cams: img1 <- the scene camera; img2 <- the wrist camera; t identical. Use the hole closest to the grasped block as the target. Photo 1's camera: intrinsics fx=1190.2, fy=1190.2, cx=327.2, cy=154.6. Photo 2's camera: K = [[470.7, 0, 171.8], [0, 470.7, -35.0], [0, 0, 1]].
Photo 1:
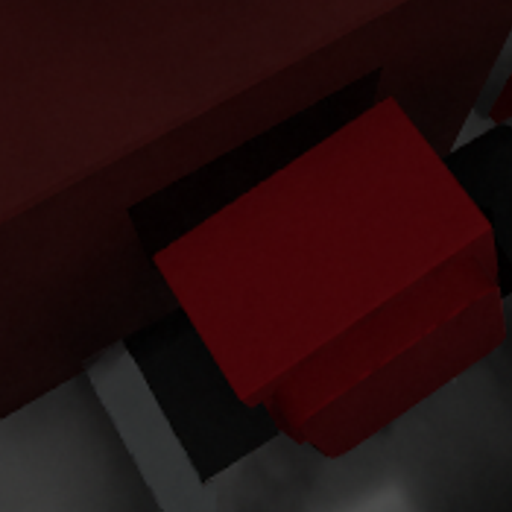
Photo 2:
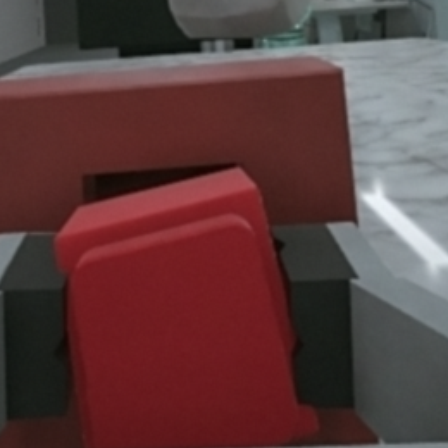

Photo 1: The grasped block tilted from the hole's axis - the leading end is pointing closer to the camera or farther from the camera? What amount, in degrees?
farther, 10.7°

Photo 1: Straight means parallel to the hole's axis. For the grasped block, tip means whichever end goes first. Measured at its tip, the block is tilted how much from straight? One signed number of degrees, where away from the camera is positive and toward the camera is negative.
+10.7°
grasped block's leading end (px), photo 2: (178, 278)

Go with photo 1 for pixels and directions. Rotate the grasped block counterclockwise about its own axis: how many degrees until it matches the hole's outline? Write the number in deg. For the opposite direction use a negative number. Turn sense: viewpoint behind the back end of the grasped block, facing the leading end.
-8.4

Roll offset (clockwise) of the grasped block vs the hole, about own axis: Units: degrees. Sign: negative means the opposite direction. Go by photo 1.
-8.4
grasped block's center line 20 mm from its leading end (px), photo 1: (391, 353)
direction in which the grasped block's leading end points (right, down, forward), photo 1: [-0.54, -0.74, 0.40]

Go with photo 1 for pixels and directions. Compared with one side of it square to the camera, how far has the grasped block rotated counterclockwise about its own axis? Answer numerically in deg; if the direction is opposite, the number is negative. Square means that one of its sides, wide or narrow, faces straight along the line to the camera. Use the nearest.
-1.3
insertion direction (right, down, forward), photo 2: [0.00, 0.06, 1.00]
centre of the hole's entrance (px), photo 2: (169, 252)
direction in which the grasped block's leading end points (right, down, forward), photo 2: [-0.01, 0.25, 0.97]
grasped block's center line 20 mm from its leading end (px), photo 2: (181, 334)
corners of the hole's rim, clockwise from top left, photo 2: (81, 174), (243, 161), (258, 331), (92, 345)
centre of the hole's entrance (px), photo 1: (258, 176)
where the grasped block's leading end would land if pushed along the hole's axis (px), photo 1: (269, 172)
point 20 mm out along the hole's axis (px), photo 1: (344, 316)

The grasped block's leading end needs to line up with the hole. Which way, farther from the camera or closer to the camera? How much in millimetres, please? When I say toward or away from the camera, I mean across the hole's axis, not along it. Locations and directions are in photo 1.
closer, 1.3 mm
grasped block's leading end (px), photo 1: (299, 219)
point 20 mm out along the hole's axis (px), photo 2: (168, 323)
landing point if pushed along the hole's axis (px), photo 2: (177, 257)
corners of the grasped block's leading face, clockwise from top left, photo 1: (150, 255), (390, 93), (419, 191), (223, 325)

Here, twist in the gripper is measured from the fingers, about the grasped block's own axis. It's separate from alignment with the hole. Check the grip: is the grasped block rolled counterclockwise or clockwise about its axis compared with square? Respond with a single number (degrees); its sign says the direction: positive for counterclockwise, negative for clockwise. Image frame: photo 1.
11.1

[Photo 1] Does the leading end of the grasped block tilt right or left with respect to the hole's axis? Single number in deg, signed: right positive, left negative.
-2.6
